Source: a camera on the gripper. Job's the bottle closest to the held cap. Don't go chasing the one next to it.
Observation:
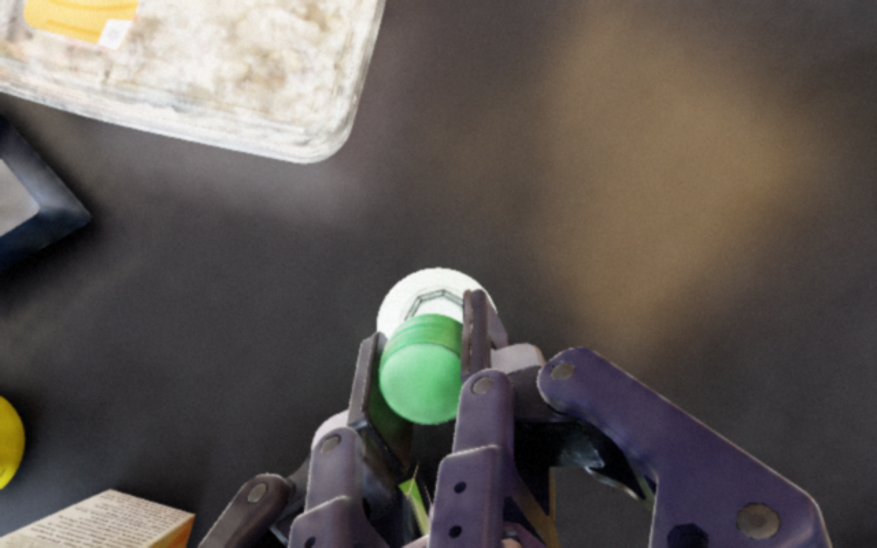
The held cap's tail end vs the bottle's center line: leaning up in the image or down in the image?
Down
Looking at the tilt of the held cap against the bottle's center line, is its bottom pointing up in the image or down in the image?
Up
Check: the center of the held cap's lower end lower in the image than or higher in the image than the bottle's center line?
Lower
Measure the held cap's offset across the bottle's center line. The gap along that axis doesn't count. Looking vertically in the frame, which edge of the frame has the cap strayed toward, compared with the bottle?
The bottom edge
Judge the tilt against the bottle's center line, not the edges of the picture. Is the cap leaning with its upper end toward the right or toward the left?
Its upper end is leaning toward the left.
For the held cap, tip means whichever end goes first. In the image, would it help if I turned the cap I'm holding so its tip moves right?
No
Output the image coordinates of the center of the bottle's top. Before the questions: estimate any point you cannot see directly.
(439, 323)
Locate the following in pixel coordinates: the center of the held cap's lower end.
(432, 353)
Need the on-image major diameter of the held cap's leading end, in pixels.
93 px
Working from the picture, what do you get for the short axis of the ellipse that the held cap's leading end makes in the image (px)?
82 px
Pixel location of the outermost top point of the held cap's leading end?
(431, 310)
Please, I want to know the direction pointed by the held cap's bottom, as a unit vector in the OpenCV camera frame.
[0.08, -0.32, 0.94]
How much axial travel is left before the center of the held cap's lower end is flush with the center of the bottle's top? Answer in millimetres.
Can't tell exactly when looking along the axis: about 7 to 28 mm. A look from the side would settle it.
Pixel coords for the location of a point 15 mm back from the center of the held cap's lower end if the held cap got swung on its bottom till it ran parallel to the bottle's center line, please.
(432, 354)
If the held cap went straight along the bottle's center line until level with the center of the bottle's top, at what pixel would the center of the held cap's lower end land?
(432, 353)
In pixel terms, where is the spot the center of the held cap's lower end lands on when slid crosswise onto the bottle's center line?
(440, 322)
